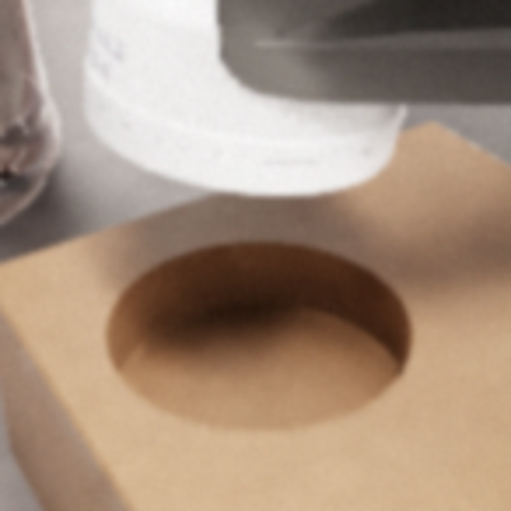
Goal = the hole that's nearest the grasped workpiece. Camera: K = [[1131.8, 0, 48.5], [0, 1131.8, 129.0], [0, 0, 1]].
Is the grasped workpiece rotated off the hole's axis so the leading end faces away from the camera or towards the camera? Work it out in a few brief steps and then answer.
If it were straight, the grasped workpiece would be seen about 62° from end-on
It's seen about 66° from end-on
Its tail end leans 66 - 62 = 4° away from the camera, so its leading end points towards the camera
Answer: towards
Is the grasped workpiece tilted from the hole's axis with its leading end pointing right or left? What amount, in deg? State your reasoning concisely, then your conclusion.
Leading end at [236, 121]
10 mm back along its center line: [250, 25]
If it were straight, that would be at [230, 27]
The difference has a component of 20.2 px right
At about 10.82 px/mm, that's 20.2 / 10.82 = 1.9 mm
Its tail end leans asin(1.9 / 10) = 11° that way, so its leading end points left
Answer: left, 11°
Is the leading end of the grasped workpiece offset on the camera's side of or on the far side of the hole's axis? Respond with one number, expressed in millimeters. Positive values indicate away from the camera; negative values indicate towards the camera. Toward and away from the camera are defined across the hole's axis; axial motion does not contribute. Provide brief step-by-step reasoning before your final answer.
Leading end at [236, 121], hole at [254, 325]
Gap along the axis ≈ 25.6 mm
Pushed straight in, it lands at [247, 330]
Its miss has a component of 4.6 px towards the camera
Scale that way ≈ 5.77 px/mm
Offset = 4.6 / 5.77 = 0.8 mm
Answer: -0.8
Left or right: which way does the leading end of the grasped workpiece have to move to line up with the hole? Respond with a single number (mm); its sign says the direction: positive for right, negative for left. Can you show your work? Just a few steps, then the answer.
Leading end at [236, 121], hole at [254, 325]
Gap along the axis ≈ 25.6 mm
Pushed straight in, it lands at [247, 330]
Its miss has a component of 7.4 px left
Scale that way ≈ 9.36 px/mm
Offset = 7.4 / 9.36 = 0.8 mm
Answer: 0.8
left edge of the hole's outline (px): [106, 329]
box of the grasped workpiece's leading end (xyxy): [84, 61, 391, 197]
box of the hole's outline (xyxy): [106, 242, 411, 431]
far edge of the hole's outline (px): [250, 242]
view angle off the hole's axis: 52°
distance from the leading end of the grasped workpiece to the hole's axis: 1.1 mm
